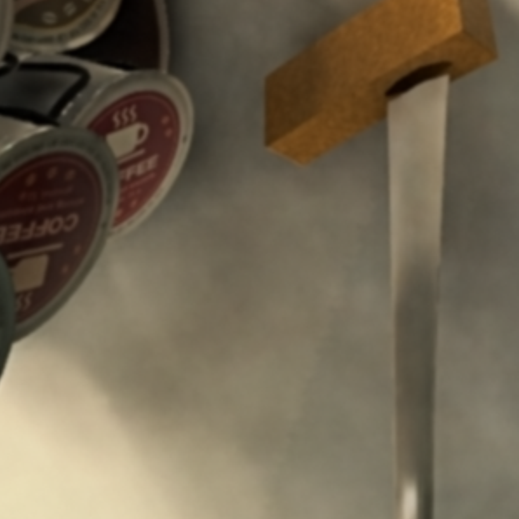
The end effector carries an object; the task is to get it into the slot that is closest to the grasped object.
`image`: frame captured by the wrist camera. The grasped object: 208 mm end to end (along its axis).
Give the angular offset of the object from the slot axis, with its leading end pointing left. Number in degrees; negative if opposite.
-1

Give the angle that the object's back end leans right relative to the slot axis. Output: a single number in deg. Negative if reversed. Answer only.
-1

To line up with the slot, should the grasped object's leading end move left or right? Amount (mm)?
right, 0.1 mm

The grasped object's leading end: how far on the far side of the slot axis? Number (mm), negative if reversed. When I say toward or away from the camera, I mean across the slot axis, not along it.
1.6
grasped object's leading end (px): (416, 87)
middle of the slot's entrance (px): (416, 78)
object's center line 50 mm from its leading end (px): (428, 270)
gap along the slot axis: 1.4 mm
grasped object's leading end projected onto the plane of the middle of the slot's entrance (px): (416, 83)
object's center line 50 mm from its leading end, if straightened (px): (431, 270)
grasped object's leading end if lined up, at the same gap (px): (416, 82)
